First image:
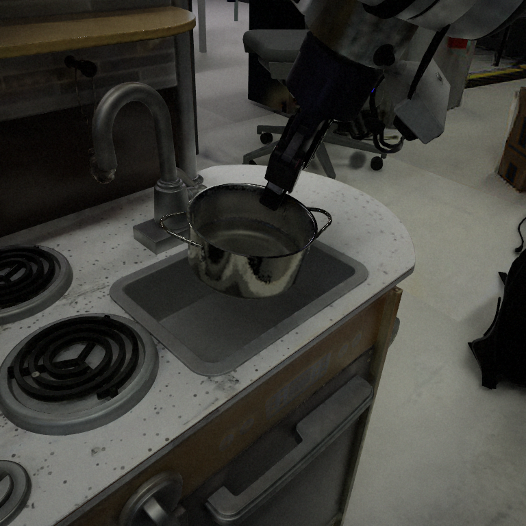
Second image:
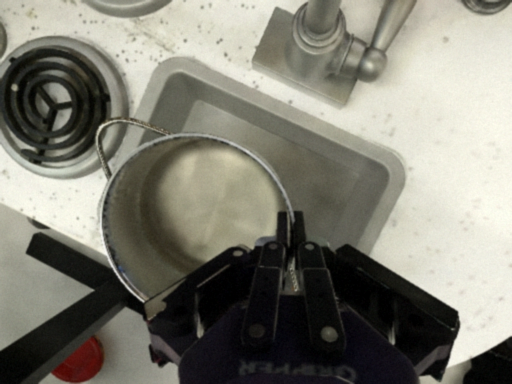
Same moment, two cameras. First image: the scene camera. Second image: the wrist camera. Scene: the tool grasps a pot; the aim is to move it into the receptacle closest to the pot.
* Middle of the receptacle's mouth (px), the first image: (244, 278)
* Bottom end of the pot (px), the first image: (244, 265)
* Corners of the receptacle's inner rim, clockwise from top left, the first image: (118, 287), (266, 219), (361, 270), (211, 367)
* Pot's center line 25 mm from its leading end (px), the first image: (247, 246)
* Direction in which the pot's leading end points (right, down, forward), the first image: [-0.16, 0.77, 0.62]
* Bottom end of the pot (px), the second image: (216, 208)
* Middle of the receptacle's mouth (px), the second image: (245, 195)
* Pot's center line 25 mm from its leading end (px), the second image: (209, 217)
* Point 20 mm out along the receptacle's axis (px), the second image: (243, 197)
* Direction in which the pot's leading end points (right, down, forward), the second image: [0.10, -0.22, 0.97]
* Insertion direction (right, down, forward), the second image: [0.08, -0.07, 0.99]
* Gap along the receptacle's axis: 33 mm
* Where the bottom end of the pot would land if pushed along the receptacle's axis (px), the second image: (224, 203)
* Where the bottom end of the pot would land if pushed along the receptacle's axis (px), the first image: (243, 290)
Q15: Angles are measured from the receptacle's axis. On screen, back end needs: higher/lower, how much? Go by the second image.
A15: Higher, 8°
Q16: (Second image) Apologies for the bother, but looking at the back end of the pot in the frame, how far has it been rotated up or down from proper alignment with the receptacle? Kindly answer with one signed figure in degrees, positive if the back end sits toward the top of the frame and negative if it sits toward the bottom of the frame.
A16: -8°
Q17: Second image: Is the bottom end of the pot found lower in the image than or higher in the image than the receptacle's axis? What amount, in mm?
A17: 8 mm lower
